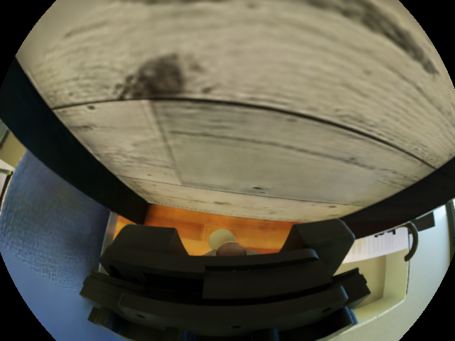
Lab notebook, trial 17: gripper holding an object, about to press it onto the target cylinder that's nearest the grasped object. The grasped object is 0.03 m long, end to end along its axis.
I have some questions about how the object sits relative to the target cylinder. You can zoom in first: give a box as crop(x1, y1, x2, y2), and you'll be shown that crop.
crop(180, 210, 280, 310)
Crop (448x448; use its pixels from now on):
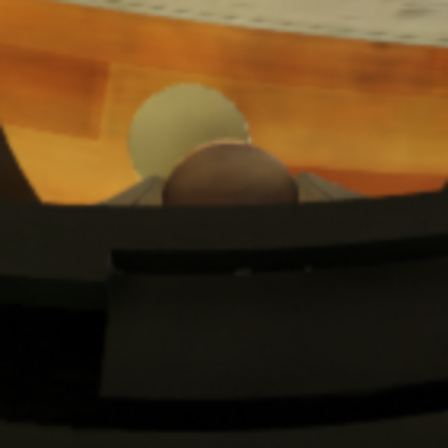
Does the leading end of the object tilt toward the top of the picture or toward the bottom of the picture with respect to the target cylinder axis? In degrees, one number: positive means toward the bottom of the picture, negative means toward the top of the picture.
-3
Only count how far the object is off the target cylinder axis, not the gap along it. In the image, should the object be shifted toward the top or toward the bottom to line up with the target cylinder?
Toward the top
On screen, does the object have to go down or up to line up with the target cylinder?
Up
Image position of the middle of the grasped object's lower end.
x=226, y=198
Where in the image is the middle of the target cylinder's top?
x=188, y=143
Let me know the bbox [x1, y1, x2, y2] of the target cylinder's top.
[127, 83, 250, 203]
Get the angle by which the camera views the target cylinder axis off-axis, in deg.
2
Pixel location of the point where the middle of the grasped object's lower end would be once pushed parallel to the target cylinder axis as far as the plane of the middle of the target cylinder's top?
x=225, y=197
